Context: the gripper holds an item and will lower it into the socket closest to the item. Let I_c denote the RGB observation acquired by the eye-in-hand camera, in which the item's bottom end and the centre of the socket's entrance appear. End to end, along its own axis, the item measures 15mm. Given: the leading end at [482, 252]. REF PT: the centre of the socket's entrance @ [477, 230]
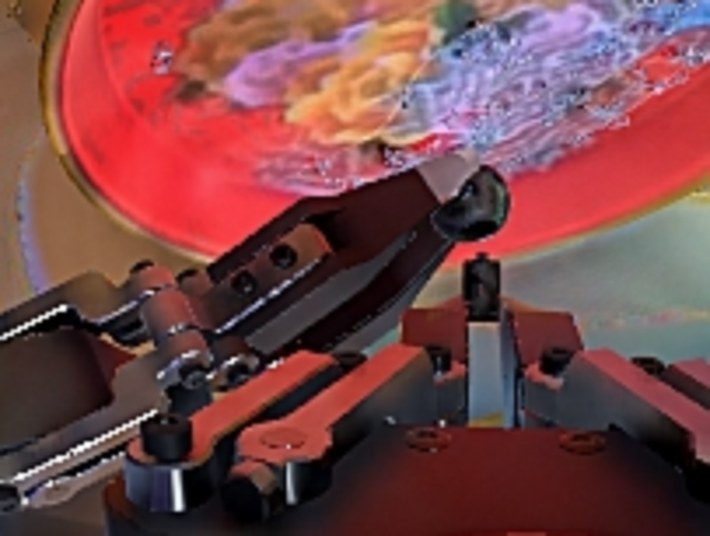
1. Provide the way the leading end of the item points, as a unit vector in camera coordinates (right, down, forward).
[0.04, -0.95, 0.31]
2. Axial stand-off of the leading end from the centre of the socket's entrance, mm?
4.2 mm
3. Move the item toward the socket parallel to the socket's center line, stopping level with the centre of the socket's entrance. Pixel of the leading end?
[477, 234]
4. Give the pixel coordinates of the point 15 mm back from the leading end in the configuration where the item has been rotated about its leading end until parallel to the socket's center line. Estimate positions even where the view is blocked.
[500, 316]
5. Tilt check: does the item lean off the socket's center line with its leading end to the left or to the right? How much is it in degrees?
right, 17°
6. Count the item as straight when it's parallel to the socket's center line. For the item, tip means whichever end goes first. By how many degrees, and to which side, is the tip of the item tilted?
17° to the right
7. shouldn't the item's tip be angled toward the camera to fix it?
no
